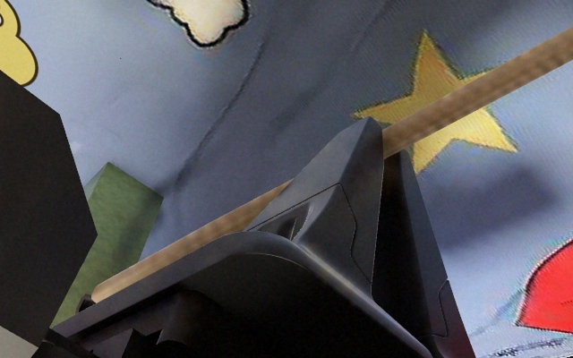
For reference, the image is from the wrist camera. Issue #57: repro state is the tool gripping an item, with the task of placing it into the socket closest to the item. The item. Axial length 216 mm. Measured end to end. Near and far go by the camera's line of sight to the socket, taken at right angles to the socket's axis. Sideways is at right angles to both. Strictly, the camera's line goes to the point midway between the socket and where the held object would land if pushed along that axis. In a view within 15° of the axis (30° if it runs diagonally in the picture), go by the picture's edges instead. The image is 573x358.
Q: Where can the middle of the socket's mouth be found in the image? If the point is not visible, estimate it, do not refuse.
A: [92, 311]

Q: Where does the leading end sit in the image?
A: [99, 296]

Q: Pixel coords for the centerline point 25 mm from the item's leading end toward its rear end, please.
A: [138, 275]

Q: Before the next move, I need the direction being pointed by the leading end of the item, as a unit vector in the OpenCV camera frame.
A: [-0.67, 0.38, 0.64]

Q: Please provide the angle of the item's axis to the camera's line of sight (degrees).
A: 32.1°

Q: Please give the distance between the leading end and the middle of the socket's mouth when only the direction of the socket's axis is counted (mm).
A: 4.6 mm

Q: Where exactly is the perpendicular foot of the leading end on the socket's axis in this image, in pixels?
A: [98, 306]

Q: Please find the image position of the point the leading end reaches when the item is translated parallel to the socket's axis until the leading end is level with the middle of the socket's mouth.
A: [93, 301]

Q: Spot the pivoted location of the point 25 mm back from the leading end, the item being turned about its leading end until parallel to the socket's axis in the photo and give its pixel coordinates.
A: [136, 268]

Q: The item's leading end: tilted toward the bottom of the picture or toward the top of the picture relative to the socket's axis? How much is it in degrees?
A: Up, 5.5°

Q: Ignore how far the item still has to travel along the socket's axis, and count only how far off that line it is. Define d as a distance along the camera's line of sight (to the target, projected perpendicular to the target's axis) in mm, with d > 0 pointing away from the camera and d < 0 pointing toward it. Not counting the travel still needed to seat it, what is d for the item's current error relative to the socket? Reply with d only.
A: 2.8

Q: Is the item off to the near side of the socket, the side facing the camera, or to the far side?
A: far
